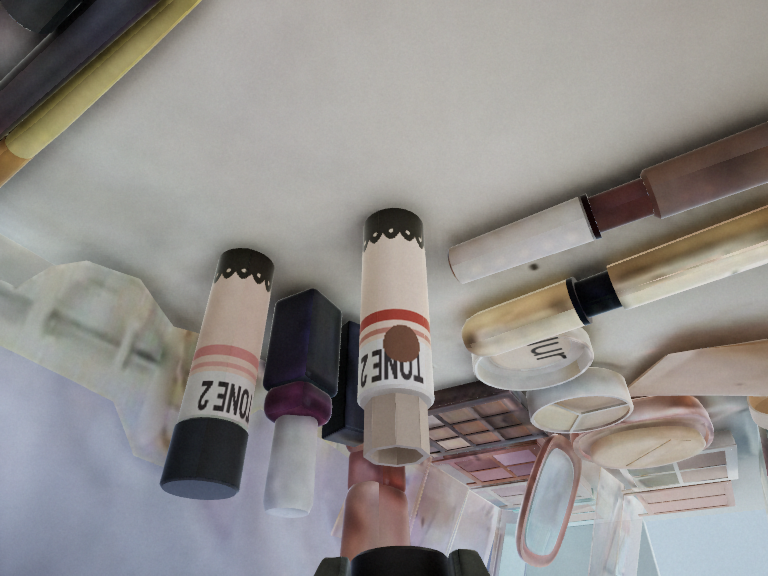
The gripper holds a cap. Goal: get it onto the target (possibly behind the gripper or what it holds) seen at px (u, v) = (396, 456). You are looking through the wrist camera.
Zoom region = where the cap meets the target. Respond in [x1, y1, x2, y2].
[310, 356, 530, 576]
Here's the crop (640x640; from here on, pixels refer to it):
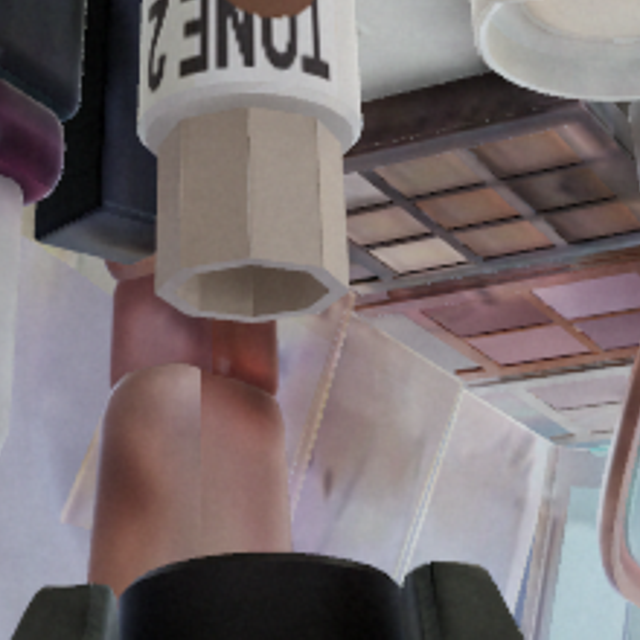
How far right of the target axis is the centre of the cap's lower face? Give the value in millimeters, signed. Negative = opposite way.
0
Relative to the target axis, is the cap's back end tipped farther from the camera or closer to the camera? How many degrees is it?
closer, 6°
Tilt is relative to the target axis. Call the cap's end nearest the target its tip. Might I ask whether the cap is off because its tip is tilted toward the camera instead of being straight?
No
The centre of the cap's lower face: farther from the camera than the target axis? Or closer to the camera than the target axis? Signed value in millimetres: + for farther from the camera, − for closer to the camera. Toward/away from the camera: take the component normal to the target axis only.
-3
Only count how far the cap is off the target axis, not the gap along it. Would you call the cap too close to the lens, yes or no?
Yes
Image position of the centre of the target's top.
(252, 292)
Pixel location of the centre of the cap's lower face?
(262, 592)
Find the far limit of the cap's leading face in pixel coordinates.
(262, 630)
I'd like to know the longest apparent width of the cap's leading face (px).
288 px
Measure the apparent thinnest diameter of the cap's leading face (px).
82 px
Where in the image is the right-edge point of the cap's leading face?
(406, 589)
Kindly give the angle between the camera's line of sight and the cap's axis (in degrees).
76°
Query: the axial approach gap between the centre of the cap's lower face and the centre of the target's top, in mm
22 mm
